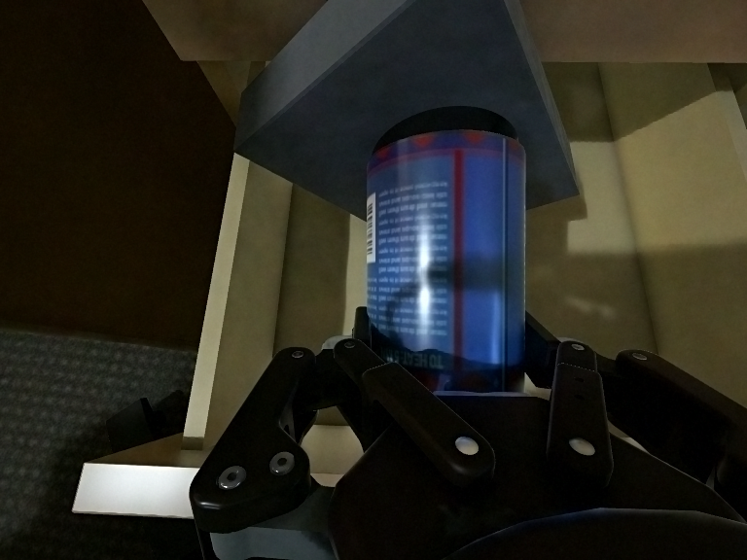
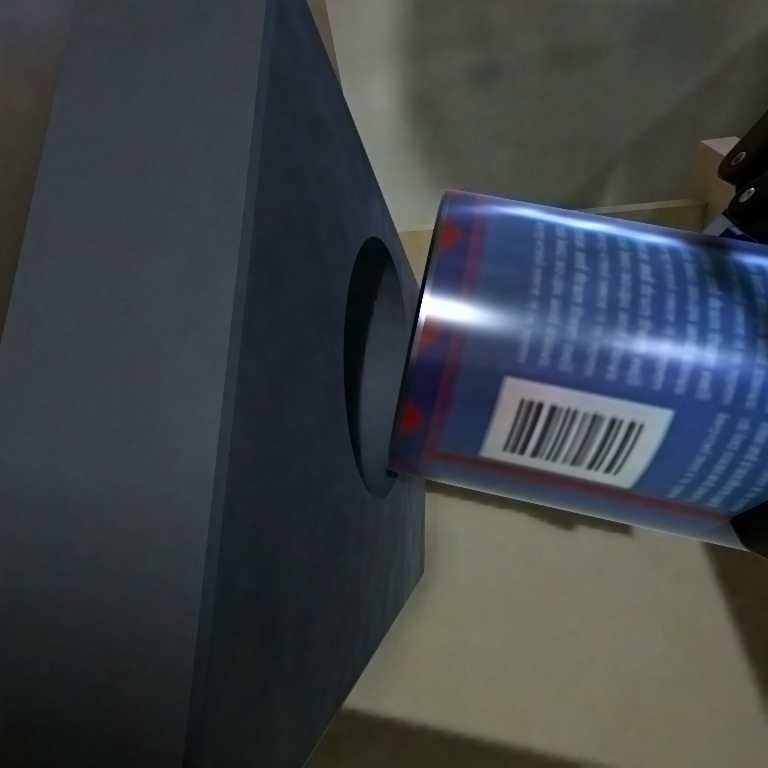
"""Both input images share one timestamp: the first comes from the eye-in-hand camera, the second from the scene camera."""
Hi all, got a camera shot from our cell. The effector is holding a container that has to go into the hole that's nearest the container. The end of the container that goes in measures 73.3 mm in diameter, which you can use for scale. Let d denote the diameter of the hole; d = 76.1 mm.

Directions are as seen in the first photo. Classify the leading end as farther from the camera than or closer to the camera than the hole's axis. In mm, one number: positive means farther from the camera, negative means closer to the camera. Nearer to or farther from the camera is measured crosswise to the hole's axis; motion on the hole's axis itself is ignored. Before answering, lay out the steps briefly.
The first photo: leading end at (442, 163), hole at (441, 162)
The second photo: leading end at (414, 335), hole at (386, 369)
Let g be the gap along the axis, d the offset away from the first photo's camera, and s the offset to the right in the first photo
s ≈ 0.4 mm
In the first photo it looks 0.6 mm out along the axis: 0.81 g + 0.58 d = 0.6
In the second photo it looks -9.0 mm across the axis (down is positive): 0.63 d - 0.77 s = -9.0
Solving: g = 10.6 mm, d = -13.8 mm
Answer: -13.8
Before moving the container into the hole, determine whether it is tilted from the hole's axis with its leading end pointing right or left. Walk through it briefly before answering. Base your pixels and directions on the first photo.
Leading end at (442, 163)
50 mm back along its center line: (441, 266)
If it were straight, that would be at (448, 260)
The difference has a component of 7.5 px left
At about 2.2 px/mm, that's 7.5 / 2.2 = 3.4 mm
Its rear end leans asin(3.4 / 50) = 4° that way, so its leading end points right
Answer: right
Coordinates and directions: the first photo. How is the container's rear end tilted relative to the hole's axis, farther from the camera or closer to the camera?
farther
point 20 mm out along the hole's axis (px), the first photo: (443, 195)
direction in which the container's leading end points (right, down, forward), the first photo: [0.00, -1.00, 0.00]
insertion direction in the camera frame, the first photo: [0.00, -0.96, 0.28]
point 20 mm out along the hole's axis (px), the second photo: (452, 367)
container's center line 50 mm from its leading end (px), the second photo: (600, 372)
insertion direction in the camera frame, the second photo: [-0.97, 0.01, 0.24]
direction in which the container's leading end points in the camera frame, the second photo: [-0.98, -0.21, 0.07]
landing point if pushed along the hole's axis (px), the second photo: (376, 336)
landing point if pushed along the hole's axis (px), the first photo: (441, 145)
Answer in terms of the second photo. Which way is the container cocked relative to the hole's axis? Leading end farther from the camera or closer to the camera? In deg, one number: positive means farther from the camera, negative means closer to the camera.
-9
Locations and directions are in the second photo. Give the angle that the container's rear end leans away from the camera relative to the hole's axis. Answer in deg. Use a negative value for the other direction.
9
